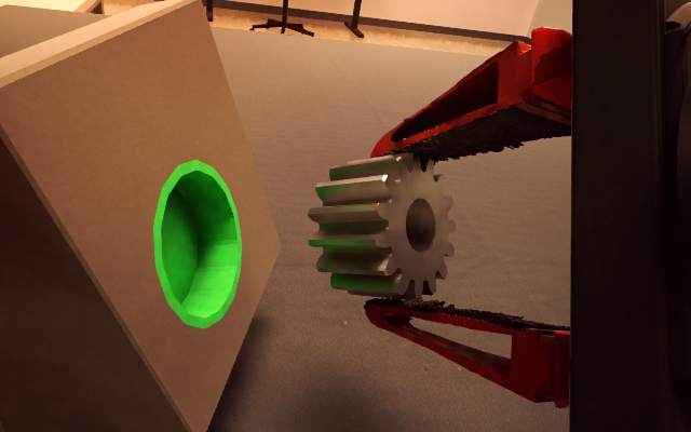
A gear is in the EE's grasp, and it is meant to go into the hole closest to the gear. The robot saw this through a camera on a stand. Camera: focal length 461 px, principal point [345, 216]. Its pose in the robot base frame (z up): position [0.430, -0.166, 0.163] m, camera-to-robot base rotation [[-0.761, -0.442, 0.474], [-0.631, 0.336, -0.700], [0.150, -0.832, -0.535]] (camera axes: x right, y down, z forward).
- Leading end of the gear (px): [353, 227]
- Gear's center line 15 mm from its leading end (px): [391, 226]
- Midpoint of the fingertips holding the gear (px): [373, 229]
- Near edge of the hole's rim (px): [160, 246]
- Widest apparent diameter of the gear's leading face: 132 px
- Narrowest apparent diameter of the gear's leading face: 85 px
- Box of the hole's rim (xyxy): [161, 170, 237, 317]
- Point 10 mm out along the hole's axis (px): [236, 241]
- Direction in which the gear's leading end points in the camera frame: [-0.75, 0.04, 0.66]
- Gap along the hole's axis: 41.4 mm
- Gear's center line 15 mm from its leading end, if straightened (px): [400, 224]
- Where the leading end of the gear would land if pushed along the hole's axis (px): [235, 236]
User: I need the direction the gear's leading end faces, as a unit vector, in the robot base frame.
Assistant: [0.87, 0.02, -0.50]
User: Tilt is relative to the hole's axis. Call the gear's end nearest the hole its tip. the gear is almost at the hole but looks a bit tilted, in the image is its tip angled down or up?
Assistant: its tip is angled up.
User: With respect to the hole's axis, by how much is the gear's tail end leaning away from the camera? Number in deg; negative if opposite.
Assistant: -29
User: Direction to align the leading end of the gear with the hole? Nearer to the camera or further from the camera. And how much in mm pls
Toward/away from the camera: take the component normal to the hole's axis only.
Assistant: 20.5 mm nearer
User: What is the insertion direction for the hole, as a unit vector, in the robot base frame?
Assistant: [0.81, 0.49, -0.32]
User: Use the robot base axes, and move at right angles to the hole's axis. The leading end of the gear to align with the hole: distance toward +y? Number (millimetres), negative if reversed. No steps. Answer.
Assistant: 17.2
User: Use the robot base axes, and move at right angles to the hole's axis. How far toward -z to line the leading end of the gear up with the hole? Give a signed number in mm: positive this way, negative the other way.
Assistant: -9.1
